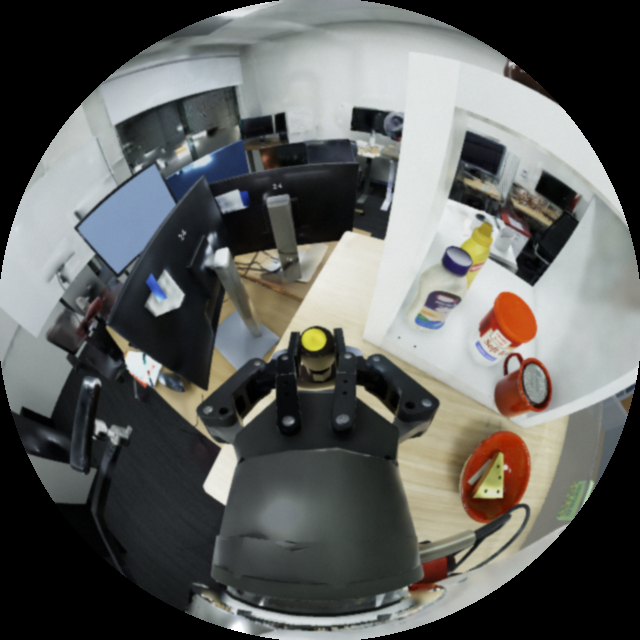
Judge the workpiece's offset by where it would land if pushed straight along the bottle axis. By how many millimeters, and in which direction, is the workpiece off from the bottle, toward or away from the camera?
3 mm toward the camera
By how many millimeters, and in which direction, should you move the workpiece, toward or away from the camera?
3 mm away from the camera
